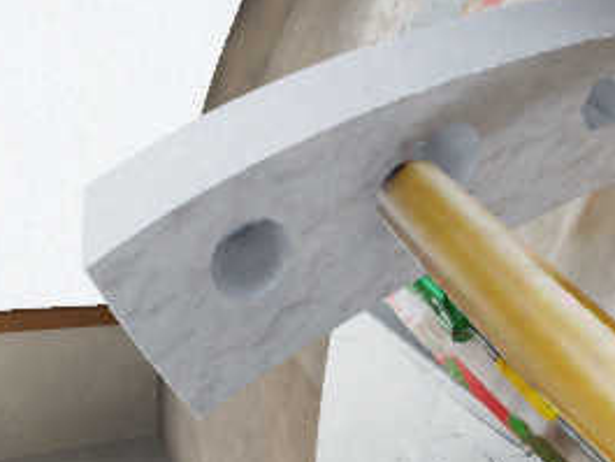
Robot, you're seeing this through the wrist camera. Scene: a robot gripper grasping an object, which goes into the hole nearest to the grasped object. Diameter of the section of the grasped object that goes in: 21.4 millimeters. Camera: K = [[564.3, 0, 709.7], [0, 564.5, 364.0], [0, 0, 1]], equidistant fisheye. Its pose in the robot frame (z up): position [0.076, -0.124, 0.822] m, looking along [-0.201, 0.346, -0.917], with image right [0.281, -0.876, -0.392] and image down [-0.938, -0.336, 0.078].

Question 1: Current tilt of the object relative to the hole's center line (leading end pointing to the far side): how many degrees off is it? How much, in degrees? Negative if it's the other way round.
-1.3

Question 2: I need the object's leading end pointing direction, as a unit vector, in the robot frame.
[0.35, 0.94, 0.03]

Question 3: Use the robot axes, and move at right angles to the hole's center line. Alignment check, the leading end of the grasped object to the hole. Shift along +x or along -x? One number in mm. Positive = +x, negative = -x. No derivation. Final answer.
6

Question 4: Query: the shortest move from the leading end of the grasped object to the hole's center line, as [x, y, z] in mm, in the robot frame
[6.2, -2.3, -18.2]

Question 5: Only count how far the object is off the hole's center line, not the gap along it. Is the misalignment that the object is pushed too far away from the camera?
No

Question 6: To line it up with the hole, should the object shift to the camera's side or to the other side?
the other side
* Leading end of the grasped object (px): (405, 188)
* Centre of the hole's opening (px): (446, 162)
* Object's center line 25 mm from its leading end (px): (449, 235)
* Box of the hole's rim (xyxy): [409, 123, 482, 198]
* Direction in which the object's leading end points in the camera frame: [-0.73, -0.64, 0.23]
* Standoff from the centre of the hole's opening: 10 mm
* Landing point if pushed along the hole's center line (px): (390, 171)
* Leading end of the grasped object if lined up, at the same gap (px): (462, 177)
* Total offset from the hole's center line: 19 mm
